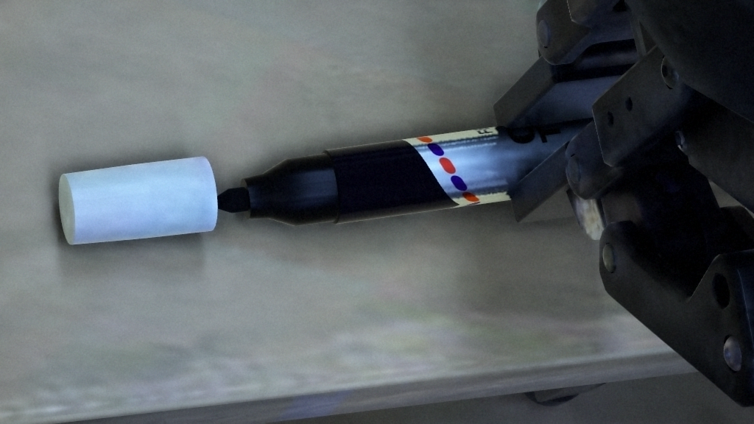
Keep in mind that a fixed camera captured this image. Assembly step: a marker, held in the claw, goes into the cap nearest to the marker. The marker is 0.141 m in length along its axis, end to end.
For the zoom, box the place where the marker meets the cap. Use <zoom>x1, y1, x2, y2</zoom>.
<zoom>130, 100, 370, 340</zoom>
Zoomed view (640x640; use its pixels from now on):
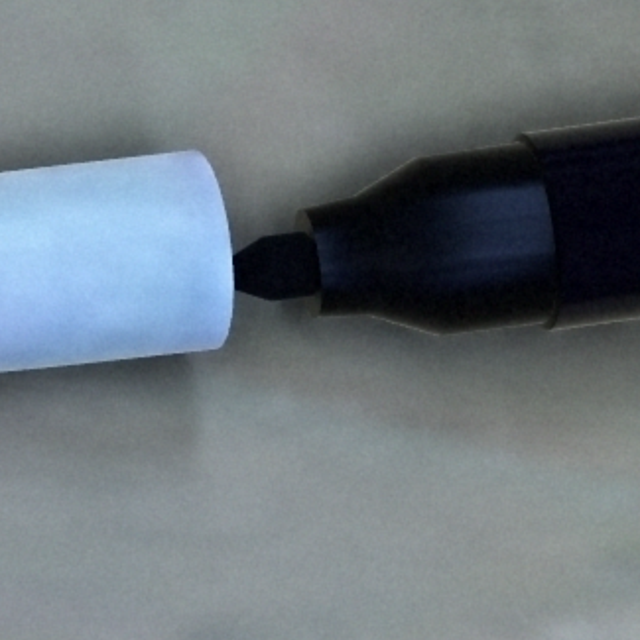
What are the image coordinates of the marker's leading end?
(221, 275)
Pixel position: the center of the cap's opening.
(204, 249)
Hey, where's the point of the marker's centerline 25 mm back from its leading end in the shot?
(554, 229)
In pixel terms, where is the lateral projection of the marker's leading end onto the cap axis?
(222, 247)
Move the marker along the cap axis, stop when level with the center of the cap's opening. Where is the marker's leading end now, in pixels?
(203, 277)
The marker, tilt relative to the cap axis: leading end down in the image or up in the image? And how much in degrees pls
Down, 1.3°
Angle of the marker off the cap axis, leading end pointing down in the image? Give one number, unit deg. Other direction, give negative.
1.3
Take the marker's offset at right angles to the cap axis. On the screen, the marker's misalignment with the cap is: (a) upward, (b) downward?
(b) downward
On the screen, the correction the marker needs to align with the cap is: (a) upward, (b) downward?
(a) upward
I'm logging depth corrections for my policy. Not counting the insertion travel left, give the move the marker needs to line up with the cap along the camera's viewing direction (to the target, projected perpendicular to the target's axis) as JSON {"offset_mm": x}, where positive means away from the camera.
{"offset_mm": -1.2}
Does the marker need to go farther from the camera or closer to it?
Closer to the camera, by 1.2 mm.
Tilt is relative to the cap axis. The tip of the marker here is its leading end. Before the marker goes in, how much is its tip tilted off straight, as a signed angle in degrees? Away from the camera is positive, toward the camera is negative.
+3.6°
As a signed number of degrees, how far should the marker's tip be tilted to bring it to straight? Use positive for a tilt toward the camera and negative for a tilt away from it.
+3.6°
